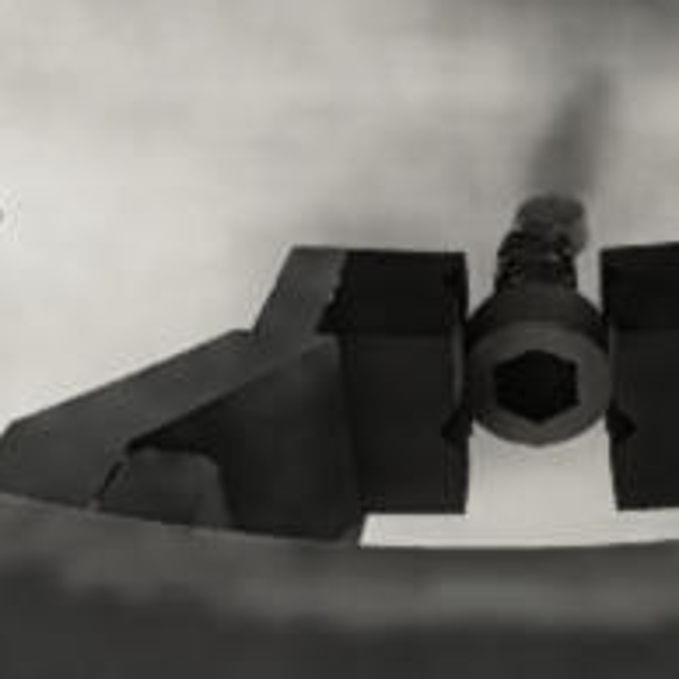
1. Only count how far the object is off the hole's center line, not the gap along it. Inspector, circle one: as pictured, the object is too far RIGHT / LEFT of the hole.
Left
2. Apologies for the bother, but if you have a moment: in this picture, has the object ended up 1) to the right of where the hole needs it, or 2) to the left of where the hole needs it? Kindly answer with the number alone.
2
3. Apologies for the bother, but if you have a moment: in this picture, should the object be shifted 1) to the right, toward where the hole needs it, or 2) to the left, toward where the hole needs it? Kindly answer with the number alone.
1
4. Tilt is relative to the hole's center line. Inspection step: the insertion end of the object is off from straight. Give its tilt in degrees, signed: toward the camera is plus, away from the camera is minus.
-4°
